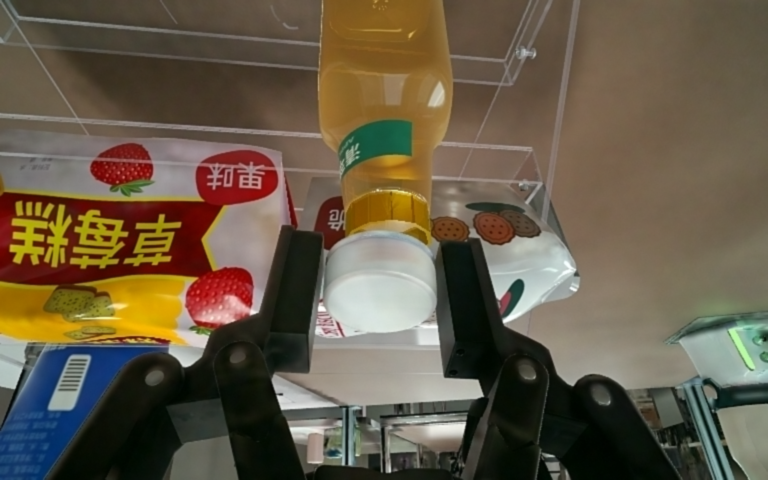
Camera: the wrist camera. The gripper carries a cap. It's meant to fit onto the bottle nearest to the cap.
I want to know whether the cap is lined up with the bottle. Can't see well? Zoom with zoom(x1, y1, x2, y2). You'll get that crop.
zoom(260, 150, 460, 350)
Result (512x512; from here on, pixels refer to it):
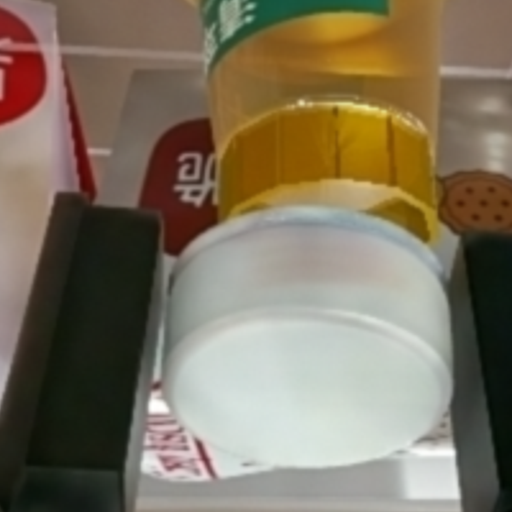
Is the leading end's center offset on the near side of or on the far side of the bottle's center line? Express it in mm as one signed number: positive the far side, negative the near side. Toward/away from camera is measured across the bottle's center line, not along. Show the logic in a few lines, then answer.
Leading end at [308, 295], bottle at [329, 236]
Gap along the axis ≈ 12.3 mm
Pushed straight on, it lands at [306, 219]
Its miss has a component of 17.8 px to the near side
Scale that way ≈ 3.29 px/mm
Offset = 17.8 / 3.29 = 5.4 mm
=> -5.4
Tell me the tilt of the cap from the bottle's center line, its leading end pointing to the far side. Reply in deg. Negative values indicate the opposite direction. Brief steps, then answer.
If it were straight, the cap would be seen about 64° from end-on
It's seen about 53° from end-on
Its back end leans 64 - 53 = 11° to the near side, so its leading end points to the far side
=> 11
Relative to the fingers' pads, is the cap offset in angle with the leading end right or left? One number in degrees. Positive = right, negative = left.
0
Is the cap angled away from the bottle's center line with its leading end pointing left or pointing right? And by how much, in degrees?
Right, 2 deg
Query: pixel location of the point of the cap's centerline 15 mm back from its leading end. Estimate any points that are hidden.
[306, 387]
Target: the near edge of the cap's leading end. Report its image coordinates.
[305, 202]
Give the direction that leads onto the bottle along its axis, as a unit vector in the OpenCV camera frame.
[-0.03, -0.88, 0.48]
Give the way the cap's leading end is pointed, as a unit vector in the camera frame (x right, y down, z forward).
[0.01, -0.76, 0.65]
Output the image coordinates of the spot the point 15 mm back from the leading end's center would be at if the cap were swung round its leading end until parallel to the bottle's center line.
[310, 397]
